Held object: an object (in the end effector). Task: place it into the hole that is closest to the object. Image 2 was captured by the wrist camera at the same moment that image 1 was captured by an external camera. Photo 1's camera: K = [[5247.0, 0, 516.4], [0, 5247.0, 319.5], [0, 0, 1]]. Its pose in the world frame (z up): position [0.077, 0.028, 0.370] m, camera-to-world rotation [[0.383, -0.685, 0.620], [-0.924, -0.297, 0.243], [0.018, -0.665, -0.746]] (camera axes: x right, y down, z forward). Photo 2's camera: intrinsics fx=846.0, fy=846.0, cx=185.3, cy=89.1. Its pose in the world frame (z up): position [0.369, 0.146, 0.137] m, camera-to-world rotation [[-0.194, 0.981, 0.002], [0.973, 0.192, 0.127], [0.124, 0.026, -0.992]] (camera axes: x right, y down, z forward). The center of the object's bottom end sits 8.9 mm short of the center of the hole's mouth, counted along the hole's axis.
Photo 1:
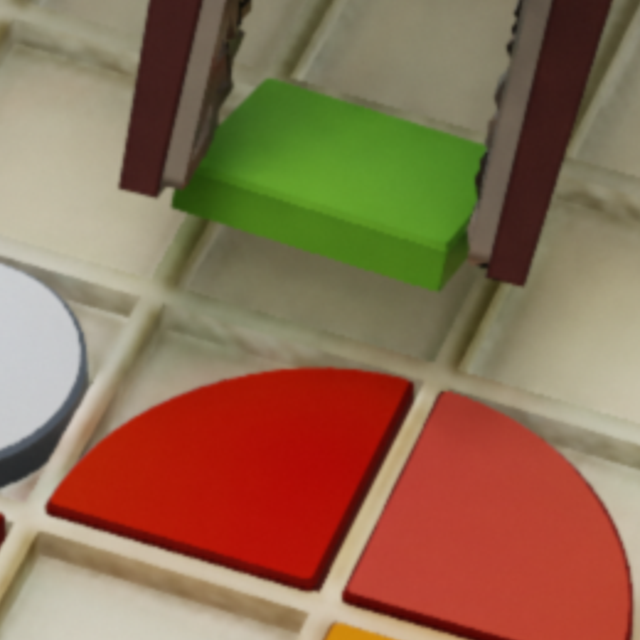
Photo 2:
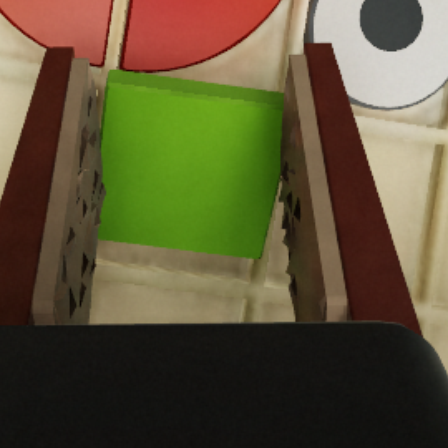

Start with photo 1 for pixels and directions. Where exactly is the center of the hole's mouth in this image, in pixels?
[355, 225]

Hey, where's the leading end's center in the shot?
[344, 203]

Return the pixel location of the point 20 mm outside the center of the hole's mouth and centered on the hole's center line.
[354, 77]

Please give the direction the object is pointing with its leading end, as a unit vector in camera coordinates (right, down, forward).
[-0.22, 0.89, 0.40]

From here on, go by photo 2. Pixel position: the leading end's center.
[188, 160]

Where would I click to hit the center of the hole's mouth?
[182, 189]

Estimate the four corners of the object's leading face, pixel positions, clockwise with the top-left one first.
[108, 68], [294, 94], [259, 243], [90, 221]

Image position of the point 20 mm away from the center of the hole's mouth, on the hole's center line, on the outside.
[200, 211]

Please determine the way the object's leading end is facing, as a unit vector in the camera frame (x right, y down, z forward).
[0.01, -0.46, 0.89]

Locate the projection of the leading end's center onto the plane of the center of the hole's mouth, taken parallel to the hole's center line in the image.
[180, 154]

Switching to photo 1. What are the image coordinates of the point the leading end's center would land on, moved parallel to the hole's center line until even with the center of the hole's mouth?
[345, 268]

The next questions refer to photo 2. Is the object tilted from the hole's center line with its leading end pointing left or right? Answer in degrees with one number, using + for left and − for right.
-7

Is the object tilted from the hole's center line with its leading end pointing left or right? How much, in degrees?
Right, 7 deg

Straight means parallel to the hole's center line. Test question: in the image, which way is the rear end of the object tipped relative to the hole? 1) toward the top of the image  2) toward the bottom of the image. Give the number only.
2

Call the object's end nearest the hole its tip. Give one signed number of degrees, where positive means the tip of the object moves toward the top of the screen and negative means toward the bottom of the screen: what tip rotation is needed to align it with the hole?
-26

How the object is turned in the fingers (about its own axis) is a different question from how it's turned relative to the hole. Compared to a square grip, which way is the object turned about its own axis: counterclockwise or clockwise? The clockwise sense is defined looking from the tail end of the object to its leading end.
Clockwise

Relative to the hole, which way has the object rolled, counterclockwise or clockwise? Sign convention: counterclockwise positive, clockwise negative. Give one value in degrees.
2

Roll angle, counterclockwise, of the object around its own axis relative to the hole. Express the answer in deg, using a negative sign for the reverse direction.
2

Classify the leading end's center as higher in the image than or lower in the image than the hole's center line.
Higher

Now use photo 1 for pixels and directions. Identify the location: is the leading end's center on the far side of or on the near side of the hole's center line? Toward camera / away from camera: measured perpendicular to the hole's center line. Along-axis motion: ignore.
Near side

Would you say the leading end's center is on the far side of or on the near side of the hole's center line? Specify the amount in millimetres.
Near side, 5.4 mm

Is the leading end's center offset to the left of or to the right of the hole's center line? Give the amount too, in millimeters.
Left, 1.0 mm
